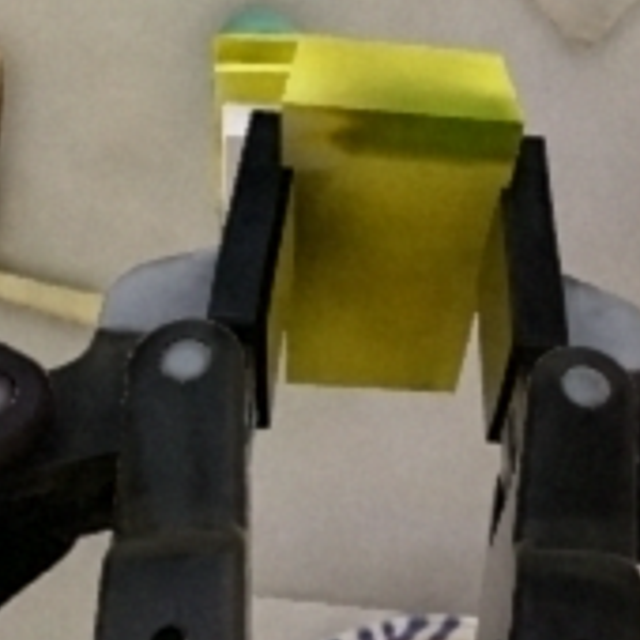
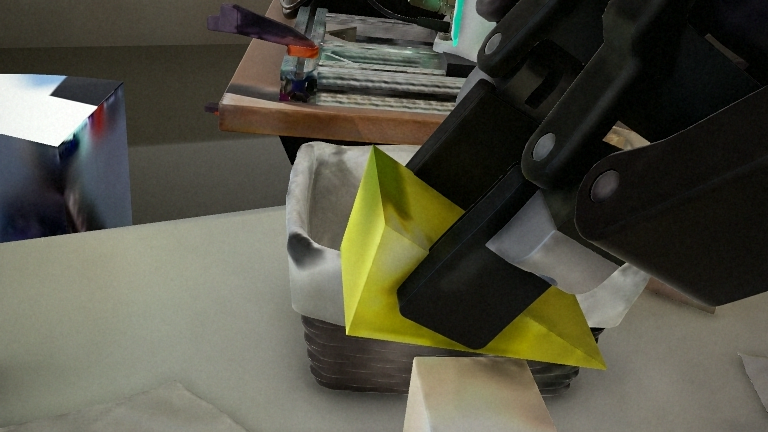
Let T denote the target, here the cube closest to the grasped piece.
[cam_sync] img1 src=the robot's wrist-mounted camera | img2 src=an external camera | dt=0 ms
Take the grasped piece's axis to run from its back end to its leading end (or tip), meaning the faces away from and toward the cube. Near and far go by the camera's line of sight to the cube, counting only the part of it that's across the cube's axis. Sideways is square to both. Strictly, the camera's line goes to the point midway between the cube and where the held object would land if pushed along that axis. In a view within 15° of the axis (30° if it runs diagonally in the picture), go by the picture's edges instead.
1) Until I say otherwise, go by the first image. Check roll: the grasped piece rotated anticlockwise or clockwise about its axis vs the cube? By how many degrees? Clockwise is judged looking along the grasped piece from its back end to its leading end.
0 degrees

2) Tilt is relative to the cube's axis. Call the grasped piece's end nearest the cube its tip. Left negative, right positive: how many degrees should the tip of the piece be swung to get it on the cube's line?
-12°

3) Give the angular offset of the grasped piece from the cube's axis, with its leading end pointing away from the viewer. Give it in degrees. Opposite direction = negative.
-5

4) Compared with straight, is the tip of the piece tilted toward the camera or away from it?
The tip is tilted 5° toward the camera.
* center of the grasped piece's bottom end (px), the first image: [385, 229]
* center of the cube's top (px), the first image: [307, 218]
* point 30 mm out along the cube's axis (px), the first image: [326, 279]
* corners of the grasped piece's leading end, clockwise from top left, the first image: [300, 35], [500, 53], [455, 390], [285, 381]
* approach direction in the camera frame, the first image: [-0.23, -0.30, 0.93]
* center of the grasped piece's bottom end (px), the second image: [469, 307]
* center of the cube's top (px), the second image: [483, 394]
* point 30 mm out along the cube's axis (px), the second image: [505, 284]
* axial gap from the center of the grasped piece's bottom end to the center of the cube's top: 16.8 mm
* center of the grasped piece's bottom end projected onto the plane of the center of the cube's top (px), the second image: [458, 365]
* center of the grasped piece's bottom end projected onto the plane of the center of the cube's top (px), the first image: [369, 200]

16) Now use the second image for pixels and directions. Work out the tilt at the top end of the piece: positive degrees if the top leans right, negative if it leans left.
+12°

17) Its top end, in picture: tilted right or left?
right
